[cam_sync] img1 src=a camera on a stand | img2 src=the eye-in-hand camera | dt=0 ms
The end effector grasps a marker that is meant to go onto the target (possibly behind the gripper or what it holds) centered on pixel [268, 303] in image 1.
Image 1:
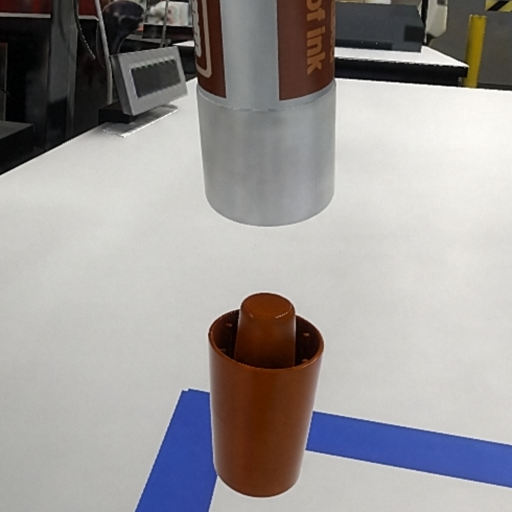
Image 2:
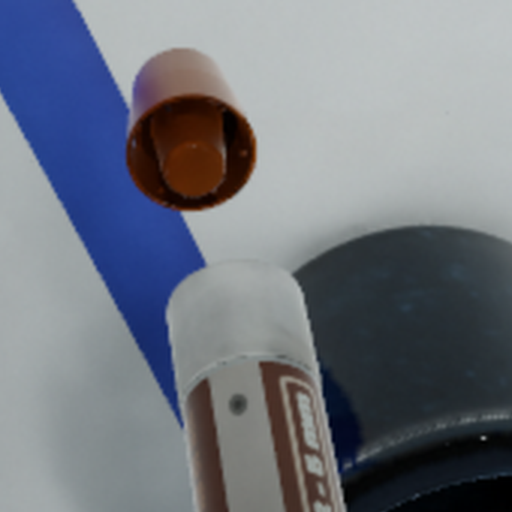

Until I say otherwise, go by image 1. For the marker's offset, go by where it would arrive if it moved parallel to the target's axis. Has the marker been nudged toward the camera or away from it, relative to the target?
Toward it
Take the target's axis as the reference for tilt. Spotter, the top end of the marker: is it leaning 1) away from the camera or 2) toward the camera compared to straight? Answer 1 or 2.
2
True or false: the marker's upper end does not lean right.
true
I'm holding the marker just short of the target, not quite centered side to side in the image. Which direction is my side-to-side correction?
Rightward.
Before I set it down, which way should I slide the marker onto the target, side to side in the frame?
Right
